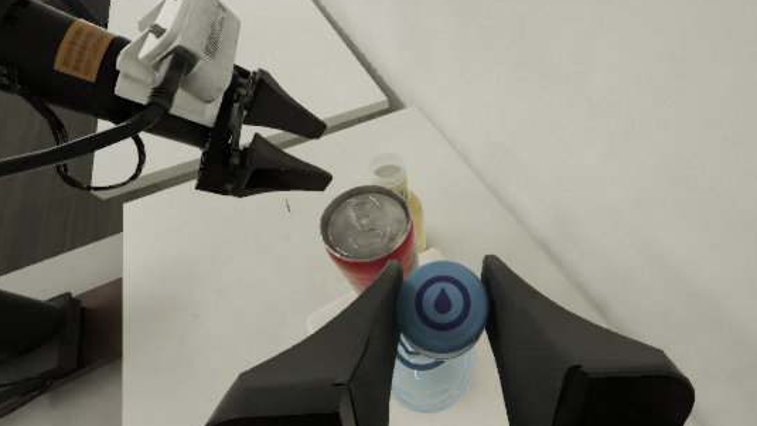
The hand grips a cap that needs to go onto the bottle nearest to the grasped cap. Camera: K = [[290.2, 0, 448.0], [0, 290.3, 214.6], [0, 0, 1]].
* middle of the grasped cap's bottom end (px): [442, 312]
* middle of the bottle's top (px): [422, 326]
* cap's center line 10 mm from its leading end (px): [442, 304]
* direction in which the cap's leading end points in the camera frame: [-0.03, 0.55, 0.83]
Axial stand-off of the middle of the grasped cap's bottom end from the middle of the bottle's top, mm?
Unclear from nearly end-on: about 23 to 38 mm. A side view would settle it.
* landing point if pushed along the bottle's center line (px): [441, 331]
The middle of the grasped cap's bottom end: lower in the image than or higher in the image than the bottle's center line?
lower
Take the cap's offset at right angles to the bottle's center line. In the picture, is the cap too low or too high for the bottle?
It's too low in the picture.
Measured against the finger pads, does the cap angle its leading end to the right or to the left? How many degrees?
0 degrees
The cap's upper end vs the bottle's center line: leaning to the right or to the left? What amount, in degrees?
0 degrees
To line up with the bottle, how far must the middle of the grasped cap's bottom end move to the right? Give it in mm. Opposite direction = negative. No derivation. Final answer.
-9.0
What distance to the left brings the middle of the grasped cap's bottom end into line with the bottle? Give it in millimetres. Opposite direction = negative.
9.0
